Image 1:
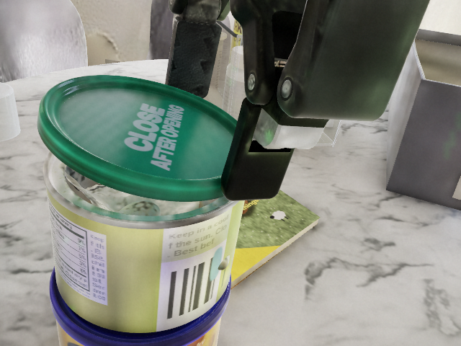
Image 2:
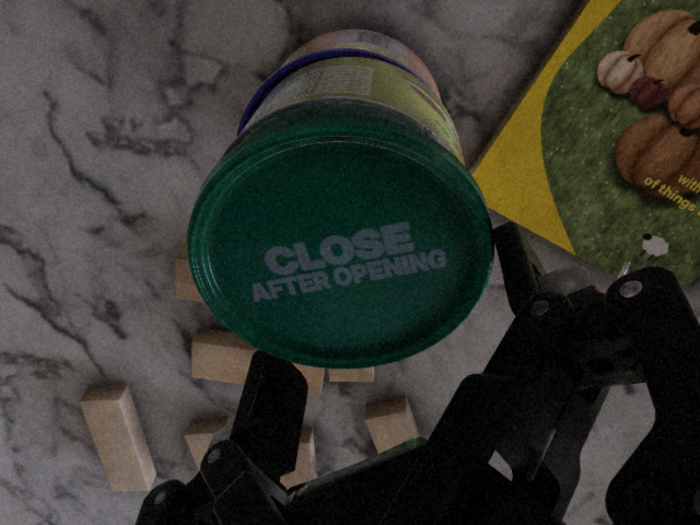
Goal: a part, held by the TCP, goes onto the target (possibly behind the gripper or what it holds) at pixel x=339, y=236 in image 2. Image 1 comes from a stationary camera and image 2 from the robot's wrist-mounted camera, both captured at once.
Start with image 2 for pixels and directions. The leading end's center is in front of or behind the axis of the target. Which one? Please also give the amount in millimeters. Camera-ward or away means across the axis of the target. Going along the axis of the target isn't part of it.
1 mm in front

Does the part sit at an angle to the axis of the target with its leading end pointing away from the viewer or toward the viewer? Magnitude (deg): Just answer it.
10 deg toward

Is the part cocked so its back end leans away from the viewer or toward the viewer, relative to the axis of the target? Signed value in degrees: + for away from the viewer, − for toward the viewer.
10

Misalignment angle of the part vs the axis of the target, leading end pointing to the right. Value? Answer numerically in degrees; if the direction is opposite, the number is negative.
-5

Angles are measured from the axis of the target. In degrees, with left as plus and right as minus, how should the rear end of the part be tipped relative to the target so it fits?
+5°

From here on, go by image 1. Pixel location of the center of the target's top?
(151, 160)

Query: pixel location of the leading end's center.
(152, 136)

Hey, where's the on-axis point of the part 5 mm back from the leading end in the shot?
(155, 126)

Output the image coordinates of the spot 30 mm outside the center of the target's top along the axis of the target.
(153, 93)

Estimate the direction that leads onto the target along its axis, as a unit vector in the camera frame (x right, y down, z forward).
[-0.12, 0.85, 0.51]

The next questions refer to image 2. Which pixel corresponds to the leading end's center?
(340, 251)

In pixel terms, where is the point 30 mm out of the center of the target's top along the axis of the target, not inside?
(330, 285)

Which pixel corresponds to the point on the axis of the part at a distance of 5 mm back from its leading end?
(340, 261)

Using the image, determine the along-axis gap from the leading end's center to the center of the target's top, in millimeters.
11

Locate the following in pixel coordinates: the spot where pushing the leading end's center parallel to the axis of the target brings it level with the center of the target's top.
(343, 235)

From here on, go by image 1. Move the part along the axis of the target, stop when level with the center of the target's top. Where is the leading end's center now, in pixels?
(152, 158)
